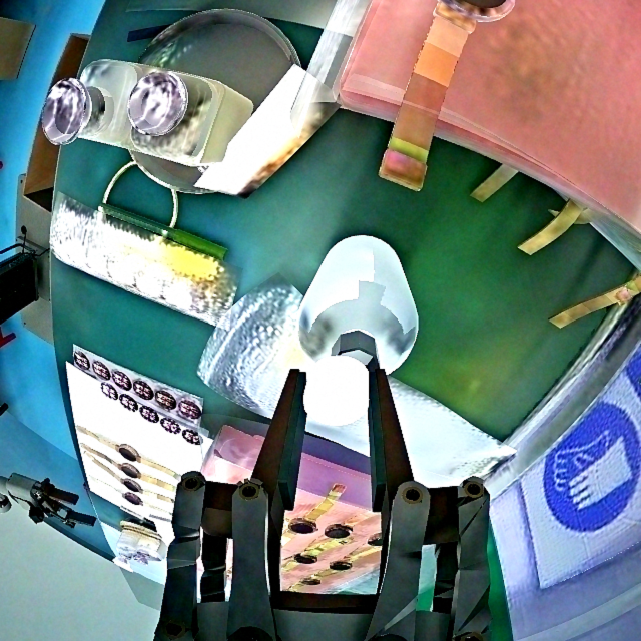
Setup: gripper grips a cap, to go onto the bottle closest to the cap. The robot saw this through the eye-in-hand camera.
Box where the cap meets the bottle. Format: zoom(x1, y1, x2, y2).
zoom(250, 310, 400, 460)
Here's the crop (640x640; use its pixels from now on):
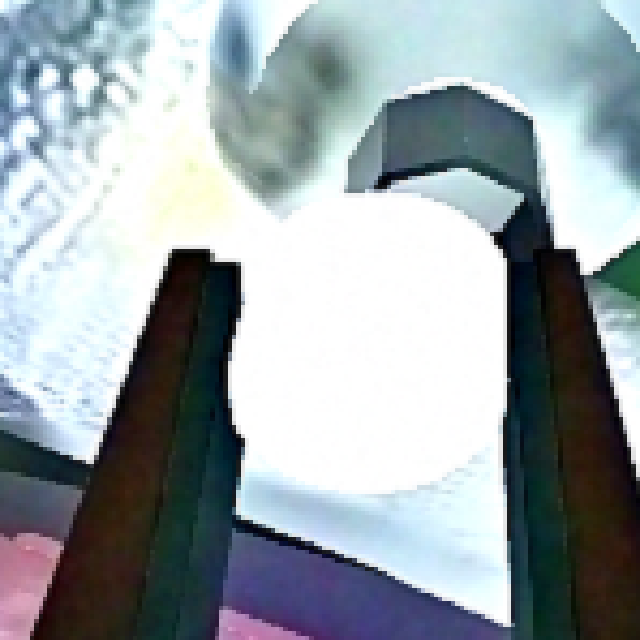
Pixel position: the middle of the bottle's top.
(451, 245)
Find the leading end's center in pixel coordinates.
(379, 289)
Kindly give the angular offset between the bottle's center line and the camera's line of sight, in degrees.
36
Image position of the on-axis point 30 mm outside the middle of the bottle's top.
(454, 439)
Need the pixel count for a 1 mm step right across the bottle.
9.3
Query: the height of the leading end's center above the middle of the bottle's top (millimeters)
2.7
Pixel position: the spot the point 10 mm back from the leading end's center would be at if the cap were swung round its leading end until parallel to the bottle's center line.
(376, 349)
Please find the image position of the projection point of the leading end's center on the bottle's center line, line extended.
(451, 261)
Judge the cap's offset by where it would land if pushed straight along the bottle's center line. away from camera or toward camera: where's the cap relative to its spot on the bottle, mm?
away from camera, 4.0 mm
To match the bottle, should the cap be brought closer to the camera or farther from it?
Closer
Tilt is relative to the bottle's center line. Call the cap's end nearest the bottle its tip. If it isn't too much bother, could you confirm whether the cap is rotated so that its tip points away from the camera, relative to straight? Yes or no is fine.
No
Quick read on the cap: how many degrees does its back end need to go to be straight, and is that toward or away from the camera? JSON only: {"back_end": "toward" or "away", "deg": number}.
{"back_end": "toward", "deg": 7}
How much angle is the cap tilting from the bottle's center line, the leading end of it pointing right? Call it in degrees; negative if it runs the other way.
0
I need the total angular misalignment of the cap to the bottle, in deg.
7
